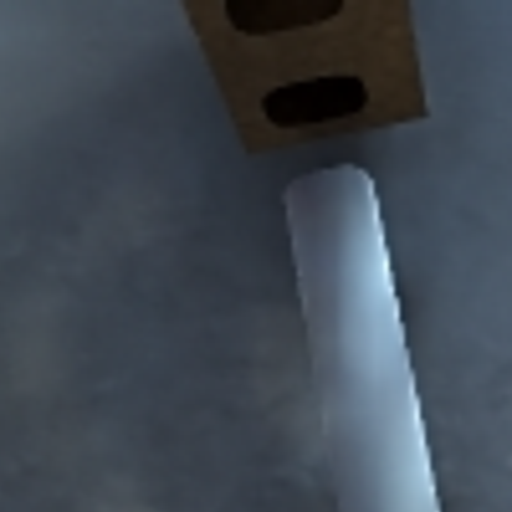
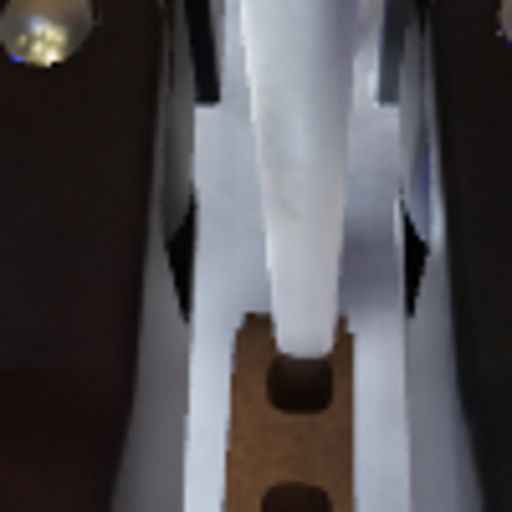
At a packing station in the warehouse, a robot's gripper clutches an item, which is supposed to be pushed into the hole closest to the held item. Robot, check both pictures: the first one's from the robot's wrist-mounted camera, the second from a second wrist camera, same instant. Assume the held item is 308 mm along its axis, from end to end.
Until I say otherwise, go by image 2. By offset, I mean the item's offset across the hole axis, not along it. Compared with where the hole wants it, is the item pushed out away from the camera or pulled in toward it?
Pushed out
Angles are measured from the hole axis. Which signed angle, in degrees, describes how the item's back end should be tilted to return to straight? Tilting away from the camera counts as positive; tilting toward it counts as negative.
+9°
